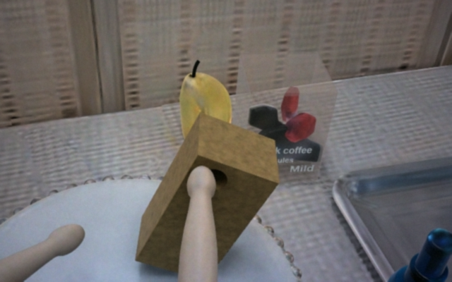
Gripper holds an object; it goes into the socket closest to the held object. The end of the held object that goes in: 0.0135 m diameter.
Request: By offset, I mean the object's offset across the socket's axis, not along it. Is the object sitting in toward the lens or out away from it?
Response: in
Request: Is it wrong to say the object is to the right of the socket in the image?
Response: Yes
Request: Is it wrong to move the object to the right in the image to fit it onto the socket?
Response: No
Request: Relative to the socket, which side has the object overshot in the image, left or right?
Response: Left
